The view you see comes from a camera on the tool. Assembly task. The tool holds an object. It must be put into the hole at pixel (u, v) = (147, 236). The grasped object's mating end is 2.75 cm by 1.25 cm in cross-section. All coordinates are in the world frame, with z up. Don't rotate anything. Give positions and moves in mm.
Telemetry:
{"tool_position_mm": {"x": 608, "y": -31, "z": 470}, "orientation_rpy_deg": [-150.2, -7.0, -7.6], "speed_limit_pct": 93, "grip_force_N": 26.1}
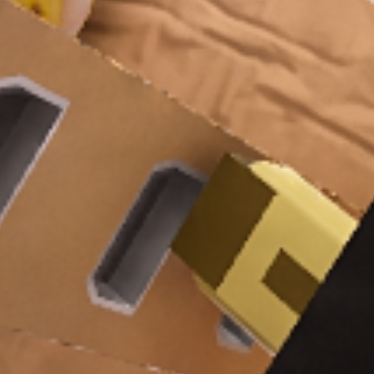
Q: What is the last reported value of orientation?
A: [-150.2, -7.0, -7.6]
